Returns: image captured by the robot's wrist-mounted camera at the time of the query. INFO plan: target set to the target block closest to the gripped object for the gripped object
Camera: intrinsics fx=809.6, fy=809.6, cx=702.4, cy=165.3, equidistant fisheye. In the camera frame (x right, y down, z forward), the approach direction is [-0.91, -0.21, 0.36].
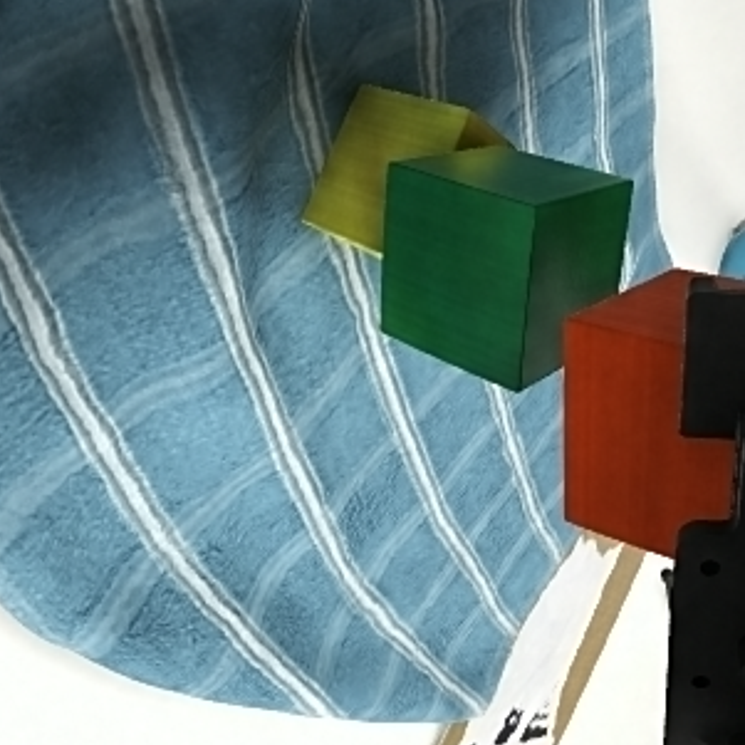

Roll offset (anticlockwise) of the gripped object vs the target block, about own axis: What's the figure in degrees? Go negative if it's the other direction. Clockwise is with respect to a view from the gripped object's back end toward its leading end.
-0.1
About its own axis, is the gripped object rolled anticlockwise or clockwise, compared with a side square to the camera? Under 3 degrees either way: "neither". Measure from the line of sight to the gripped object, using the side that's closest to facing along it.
Anticlockwise
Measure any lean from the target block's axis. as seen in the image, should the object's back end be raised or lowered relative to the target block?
it should be lowered.
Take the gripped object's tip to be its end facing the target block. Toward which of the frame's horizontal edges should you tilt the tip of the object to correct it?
Toward the top edge
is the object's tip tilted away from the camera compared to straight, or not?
yes
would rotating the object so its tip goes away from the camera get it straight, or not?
no
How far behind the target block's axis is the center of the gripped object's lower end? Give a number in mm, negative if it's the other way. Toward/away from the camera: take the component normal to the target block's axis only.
-12.4
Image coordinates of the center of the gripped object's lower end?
[620, 388]
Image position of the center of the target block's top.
[580, 281]
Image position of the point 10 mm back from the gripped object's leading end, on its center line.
[657, 398]
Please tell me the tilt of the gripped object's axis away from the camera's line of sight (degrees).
62.7 degrees
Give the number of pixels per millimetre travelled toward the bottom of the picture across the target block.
3.7
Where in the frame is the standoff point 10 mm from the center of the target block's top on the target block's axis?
[612, 291]
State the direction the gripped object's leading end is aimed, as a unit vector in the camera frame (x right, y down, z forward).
[-0.90, -0.11, 0.42]
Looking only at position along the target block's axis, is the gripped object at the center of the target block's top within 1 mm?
No
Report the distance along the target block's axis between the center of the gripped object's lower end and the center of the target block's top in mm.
26.0 mm
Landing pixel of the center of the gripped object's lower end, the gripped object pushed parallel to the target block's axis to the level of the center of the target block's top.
[531, 355]
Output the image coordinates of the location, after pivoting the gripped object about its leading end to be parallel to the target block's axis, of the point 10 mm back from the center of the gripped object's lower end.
[658, 401]
